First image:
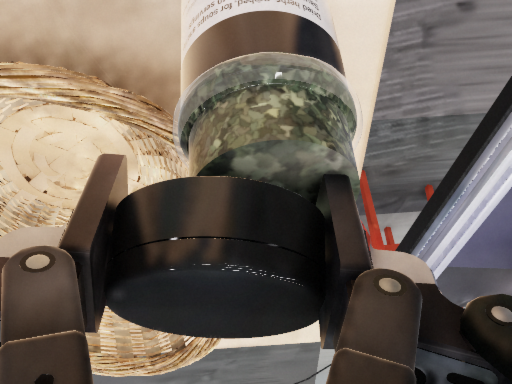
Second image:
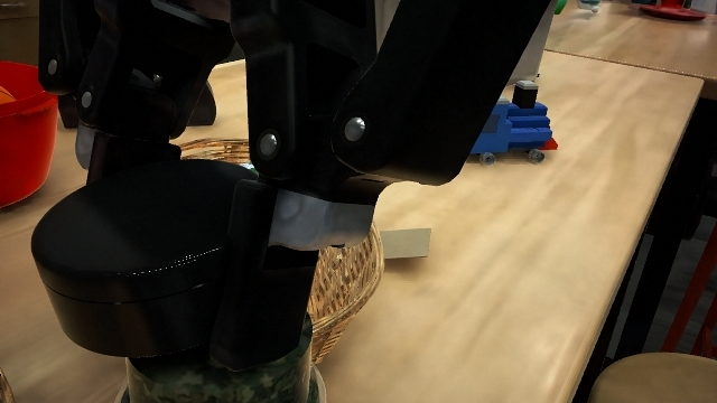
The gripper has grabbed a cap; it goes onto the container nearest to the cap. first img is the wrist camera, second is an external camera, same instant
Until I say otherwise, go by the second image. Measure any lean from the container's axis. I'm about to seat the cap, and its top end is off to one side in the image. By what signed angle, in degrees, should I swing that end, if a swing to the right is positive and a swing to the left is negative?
9°
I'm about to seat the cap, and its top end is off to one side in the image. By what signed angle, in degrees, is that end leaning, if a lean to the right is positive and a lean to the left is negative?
-9°
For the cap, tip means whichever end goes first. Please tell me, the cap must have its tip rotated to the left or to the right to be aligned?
To the left.
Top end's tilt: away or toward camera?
toward
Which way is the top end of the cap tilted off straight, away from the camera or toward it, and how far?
Toward the camera, 2 degrees
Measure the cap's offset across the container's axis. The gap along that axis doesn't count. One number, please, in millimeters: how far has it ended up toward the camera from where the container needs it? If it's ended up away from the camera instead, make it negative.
-9 mm
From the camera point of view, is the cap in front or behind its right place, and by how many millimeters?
Behind, 9 mm
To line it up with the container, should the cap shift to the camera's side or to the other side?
the camera's side
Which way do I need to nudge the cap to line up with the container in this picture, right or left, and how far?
Right, 10 mm
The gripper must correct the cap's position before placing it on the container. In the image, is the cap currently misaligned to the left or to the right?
To the left
